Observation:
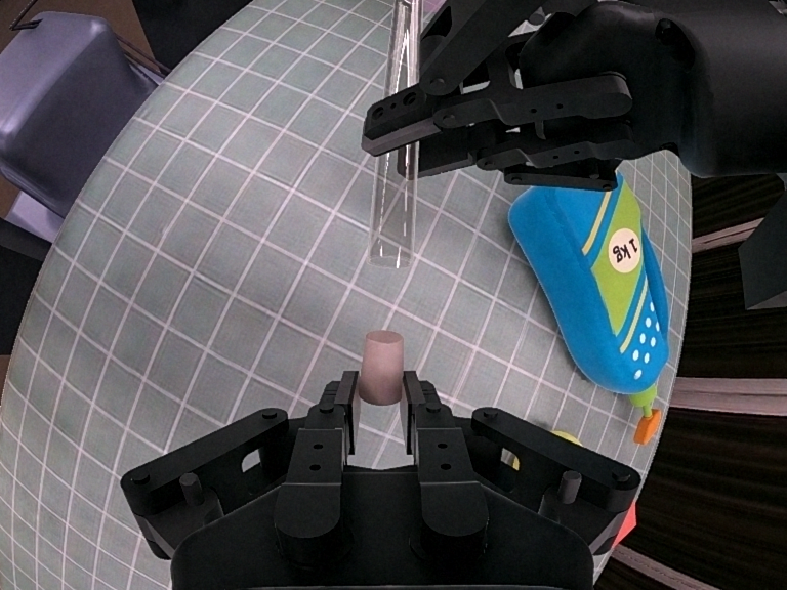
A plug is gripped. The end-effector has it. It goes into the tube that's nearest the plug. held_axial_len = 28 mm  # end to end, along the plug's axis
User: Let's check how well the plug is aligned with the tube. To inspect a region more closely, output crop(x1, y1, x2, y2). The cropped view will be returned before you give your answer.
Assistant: crop(240, 190, 490, 440)
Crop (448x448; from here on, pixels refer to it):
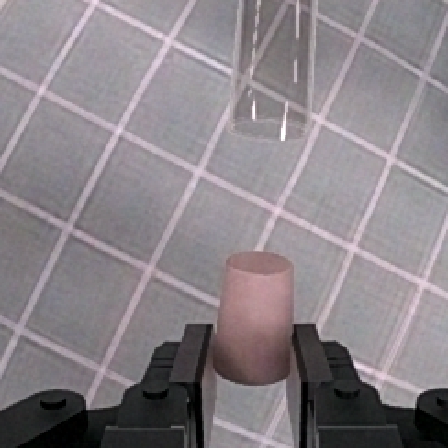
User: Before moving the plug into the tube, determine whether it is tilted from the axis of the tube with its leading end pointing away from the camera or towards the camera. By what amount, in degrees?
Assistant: 23 degrees towards
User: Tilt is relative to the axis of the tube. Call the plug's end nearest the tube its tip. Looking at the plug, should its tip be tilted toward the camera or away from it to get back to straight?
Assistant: away
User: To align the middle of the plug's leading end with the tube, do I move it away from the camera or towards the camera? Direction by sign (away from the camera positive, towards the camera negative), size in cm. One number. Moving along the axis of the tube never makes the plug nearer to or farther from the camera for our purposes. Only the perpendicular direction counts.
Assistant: -0.42
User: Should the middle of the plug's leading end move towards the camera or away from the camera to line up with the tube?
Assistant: Towards
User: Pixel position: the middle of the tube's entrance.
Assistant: x=268, y=132
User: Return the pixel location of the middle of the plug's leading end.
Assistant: x=259, y=261
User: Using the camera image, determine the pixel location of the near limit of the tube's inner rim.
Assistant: x=269, y=123
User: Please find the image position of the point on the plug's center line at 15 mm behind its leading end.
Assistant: x=255, y=320
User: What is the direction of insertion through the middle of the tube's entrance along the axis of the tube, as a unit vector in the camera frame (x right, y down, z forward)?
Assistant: [0.06, -0.99, 0.16]
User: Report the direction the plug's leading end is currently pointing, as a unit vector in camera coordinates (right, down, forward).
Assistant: [0.08, -0.97, -0.24]
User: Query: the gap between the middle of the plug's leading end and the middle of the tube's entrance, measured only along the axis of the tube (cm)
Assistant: 2.92
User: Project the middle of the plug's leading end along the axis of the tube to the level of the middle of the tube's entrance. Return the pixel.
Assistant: x=268, y=137
